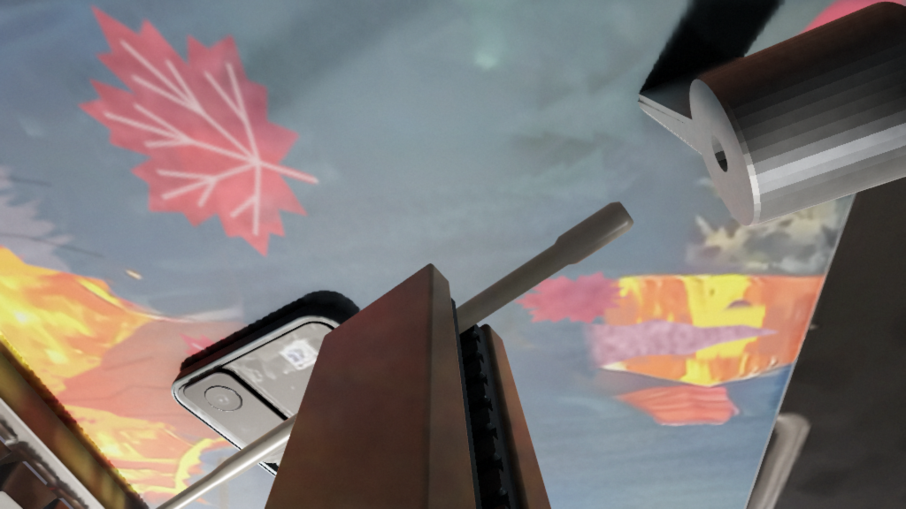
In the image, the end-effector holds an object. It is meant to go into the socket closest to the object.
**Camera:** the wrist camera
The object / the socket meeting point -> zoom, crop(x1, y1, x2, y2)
crop(410, 80, 790, 460)
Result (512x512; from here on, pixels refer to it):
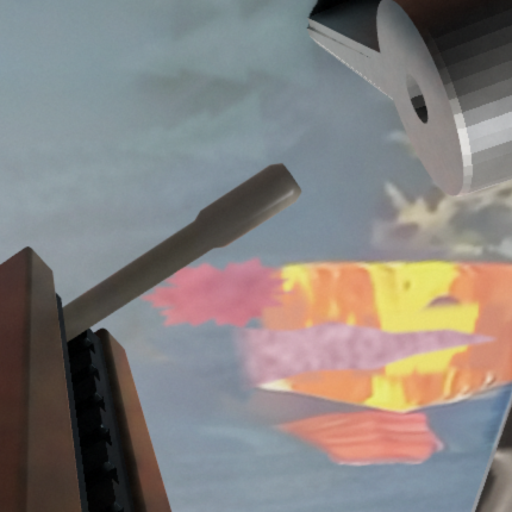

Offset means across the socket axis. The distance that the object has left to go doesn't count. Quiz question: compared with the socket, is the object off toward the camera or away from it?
Toward it

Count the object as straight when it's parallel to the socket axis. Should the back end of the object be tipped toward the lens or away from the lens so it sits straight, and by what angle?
Away from the lens, 2°

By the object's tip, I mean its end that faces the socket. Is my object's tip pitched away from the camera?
Yes.

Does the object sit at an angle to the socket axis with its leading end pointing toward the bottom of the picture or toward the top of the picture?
up

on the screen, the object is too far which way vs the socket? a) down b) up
a

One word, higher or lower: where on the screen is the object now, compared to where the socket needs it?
lower

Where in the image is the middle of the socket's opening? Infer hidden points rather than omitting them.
[416, 98]

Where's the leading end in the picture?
[291, 177]

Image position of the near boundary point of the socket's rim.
[422, 95]

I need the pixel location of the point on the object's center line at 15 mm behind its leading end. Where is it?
[162, 261]

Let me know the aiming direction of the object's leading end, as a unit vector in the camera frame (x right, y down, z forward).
[0.80, -0.55, -0.24]

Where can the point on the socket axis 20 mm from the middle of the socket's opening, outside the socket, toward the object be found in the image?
[211, 174]

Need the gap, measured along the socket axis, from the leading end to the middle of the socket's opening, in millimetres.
12.9

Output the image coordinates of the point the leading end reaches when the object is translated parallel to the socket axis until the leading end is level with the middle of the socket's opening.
[432, 127]

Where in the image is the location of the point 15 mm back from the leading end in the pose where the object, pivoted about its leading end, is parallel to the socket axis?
[146, 228]
